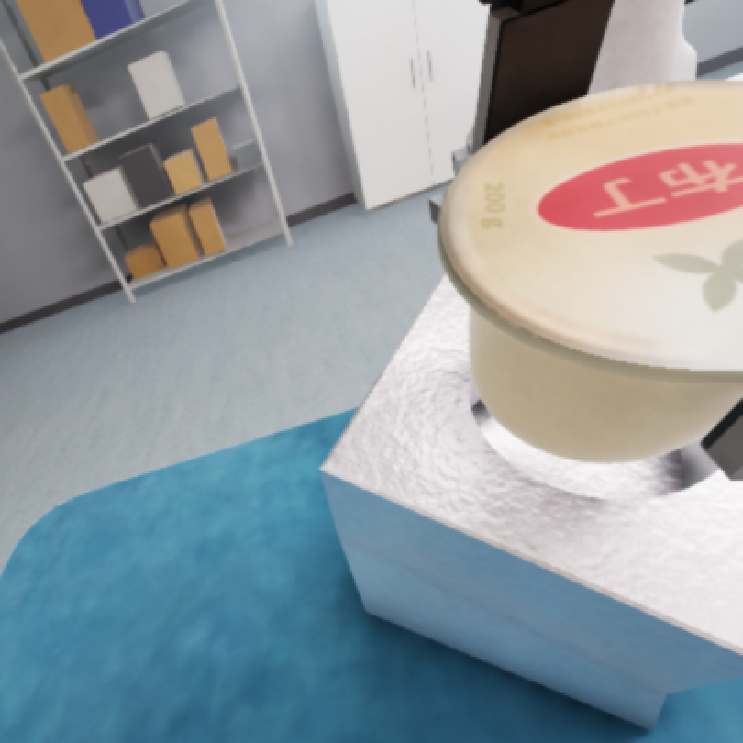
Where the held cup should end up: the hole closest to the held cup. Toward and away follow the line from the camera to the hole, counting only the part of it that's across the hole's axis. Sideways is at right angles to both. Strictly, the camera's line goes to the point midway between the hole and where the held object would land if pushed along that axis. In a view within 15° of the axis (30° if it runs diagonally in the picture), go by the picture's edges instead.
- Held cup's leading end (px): [585, 376]
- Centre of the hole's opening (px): [595, 392]
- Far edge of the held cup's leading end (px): [622, 307]
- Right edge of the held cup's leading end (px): [708, 414]
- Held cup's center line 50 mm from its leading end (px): [670, 198]
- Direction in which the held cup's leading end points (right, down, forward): [0.24, 0.49, 0.84]
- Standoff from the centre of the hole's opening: 5 mm
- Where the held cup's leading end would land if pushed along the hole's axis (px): [579, 388]
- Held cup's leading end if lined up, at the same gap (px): [601, 381]

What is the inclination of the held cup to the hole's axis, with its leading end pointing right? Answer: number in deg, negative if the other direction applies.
1

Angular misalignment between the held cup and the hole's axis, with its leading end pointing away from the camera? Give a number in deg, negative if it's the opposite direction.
2

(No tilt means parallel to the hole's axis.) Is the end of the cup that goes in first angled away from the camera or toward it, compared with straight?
away

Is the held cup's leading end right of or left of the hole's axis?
Left

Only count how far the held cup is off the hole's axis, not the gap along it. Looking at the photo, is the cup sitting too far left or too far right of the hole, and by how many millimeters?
Too far left, 4 mm
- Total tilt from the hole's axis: 2°
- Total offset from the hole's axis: 4 mm
